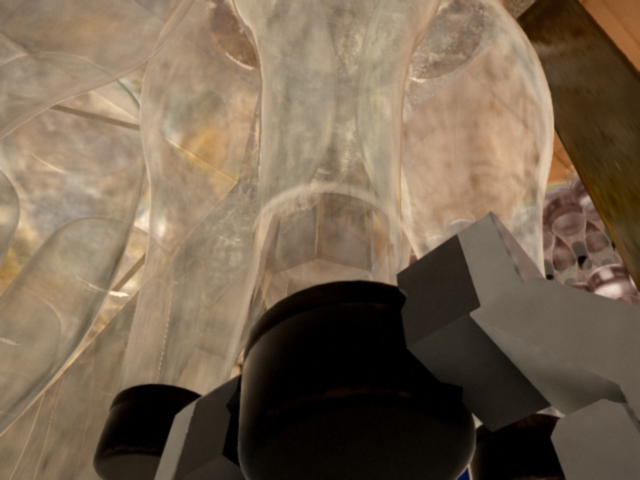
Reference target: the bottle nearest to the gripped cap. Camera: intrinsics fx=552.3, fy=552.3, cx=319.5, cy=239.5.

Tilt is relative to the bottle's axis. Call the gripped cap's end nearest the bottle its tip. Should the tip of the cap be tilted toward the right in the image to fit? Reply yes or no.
yes
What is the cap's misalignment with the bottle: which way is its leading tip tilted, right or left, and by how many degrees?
Left, 5.4 degrees
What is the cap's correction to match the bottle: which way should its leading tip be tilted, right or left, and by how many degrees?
Right, 5.4 degrees
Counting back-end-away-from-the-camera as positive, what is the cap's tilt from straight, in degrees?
-5.1 degrees
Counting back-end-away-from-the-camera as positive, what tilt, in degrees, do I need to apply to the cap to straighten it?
5.1 degrees
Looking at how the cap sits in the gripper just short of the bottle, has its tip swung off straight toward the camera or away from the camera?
Its tip has swung 5.1° away from the camera.
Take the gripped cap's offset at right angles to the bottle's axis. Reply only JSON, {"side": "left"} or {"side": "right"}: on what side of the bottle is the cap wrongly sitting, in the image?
{"side": "right"}
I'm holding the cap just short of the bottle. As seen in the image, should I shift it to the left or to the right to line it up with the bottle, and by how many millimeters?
To the left, 3.5 mm
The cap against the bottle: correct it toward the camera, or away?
away
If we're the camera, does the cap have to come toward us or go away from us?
away from us
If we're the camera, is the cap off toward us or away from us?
toward us
